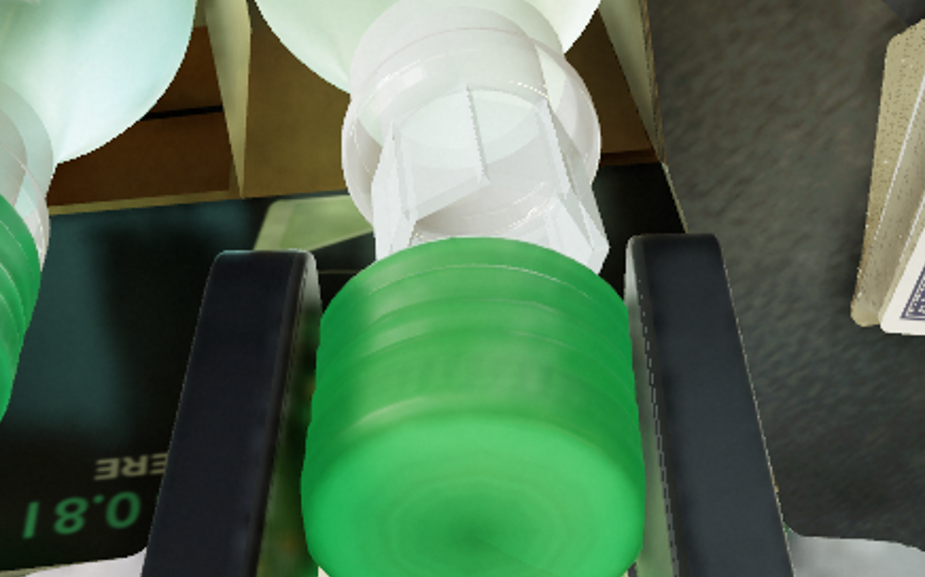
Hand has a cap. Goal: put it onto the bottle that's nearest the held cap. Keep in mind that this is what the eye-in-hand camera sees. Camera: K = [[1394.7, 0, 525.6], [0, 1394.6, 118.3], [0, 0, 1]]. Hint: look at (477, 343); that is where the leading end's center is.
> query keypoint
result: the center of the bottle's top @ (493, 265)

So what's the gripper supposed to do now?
Tilt the cap's back end 7 deg right, pivoting on its leading end. Move the cap 0.0024 m right and 0.0024 m away from the camera. Then push it straight on.
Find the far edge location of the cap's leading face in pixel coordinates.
(497, 448)
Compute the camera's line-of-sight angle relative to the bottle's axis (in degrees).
40 deg
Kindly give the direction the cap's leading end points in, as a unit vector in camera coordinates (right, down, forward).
[-0.02, -0.59, 0.81]
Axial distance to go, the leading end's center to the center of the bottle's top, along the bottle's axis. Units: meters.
0.0119 m
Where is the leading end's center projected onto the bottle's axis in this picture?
(511, 359)
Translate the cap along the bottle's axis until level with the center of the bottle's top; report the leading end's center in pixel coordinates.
(462, 249)
